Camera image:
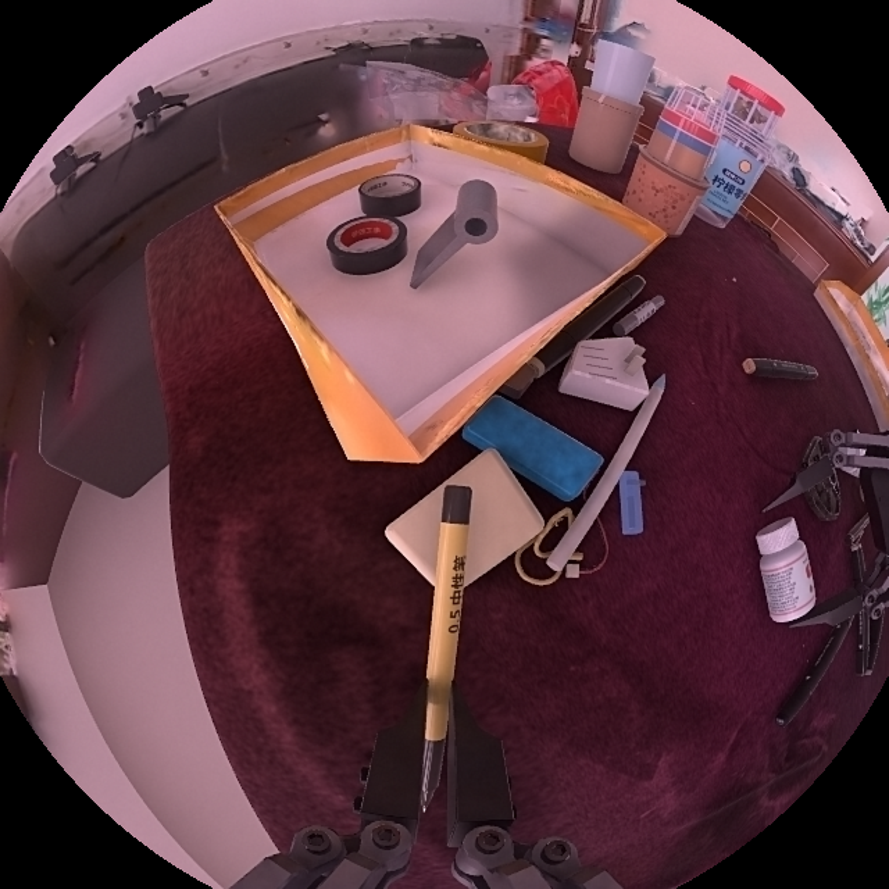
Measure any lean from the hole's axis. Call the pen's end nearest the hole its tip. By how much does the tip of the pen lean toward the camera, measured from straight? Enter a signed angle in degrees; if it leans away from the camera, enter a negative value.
13°
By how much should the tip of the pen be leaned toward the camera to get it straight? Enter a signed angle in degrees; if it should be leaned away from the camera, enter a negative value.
-13°
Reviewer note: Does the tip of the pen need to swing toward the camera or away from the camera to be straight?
The tip needs to swing 13° away from the camera.
